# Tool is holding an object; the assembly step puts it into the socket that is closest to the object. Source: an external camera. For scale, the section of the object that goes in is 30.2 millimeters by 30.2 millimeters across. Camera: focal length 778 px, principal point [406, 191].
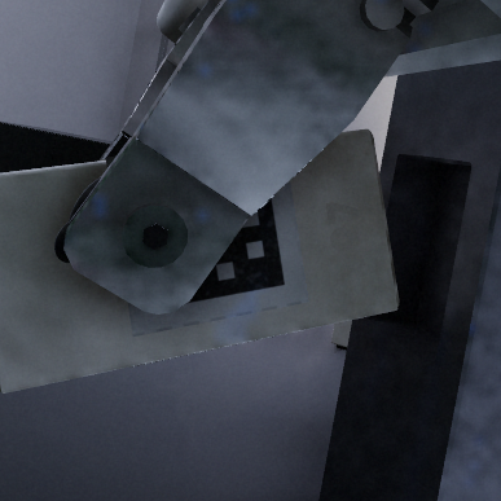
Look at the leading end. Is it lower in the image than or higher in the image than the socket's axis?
Higher
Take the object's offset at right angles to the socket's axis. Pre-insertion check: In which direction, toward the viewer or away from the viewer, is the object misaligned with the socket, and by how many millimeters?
Away from the viewer, 8.6 mm
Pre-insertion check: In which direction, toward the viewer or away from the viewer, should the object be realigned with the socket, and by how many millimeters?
Toward the viewer, 8.6 mm
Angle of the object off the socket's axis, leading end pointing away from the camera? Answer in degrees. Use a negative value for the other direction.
-1
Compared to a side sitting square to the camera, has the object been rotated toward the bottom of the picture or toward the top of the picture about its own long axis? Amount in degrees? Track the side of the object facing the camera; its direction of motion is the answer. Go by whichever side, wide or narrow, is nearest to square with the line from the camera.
Down, 1°
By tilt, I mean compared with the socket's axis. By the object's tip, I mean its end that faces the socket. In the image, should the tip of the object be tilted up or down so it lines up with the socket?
down
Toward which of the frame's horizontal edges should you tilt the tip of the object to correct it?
Toward the bottom edge
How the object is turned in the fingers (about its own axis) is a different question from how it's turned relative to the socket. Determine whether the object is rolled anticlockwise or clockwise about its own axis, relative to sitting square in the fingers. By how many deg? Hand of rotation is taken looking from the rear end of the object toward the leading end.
Anticlockwise, 9°
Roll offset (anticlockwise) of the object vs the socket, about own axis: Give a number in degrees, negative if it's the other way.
+9
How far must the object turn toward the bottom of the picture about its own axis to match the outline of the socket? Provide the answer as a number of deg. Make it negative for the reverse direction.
+9
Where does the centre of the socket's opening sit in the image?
[414, 249]
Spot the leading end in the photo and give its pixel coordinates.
[360, 221]
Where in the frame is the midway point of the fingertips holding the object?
[107, 256]
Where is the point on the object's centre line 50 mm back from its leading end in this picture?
[60, 270]
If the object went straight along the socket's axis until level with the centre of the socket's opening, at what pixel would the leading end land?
[398, 227]
